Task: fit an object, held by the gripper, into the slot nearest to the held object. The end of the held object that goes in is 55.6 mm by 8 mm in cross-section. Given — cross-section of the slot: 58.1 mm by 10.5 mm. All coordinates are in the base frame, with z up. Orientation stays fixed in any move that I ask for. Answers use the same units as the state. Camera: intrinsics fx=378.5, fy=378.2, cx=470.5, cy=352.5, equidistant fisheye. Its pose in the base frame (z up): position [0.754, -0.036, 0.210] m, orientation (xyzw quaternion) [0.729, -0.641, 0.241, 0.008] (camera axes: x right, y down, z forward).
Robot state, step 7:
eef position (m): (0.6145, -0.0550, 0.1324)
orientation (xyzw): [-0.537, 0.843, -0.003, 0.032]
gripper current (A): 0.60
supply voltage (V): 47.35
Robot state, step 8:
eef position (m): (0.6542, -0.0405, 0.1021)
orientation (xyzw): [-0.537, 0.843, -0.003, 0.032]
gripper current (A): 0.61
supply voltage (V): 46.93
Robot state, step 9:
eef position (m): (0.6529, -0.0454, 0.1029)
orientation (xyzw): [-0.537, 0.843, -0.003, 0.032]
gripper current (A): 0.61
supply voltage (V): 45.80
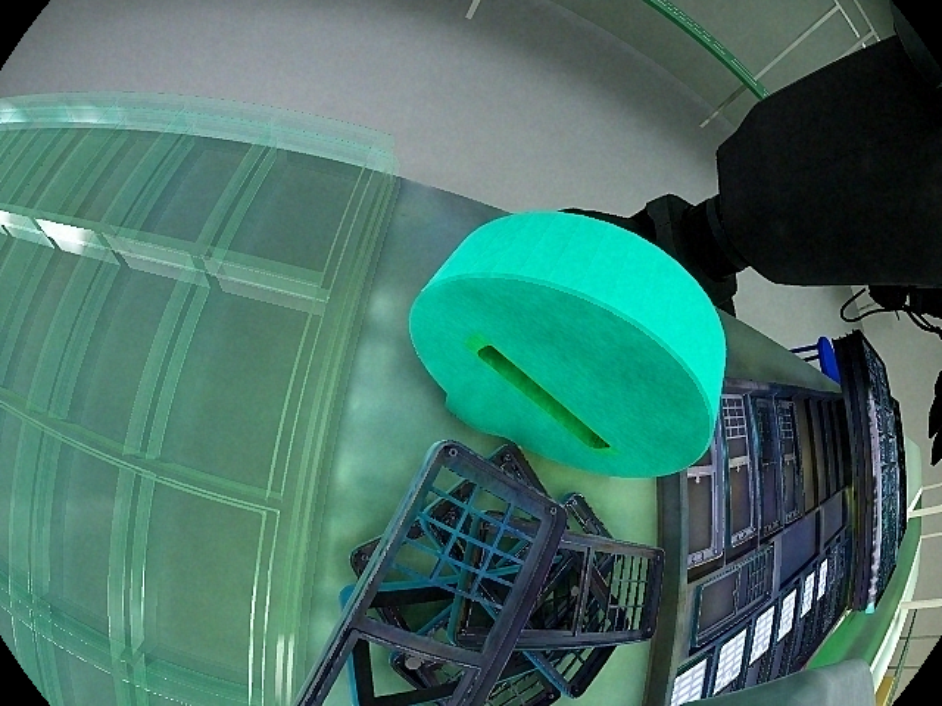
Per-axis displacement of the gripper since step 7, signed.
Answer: (0.0384, 0.0096, -0.0295)

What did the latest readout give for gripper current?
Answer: 0.61 A
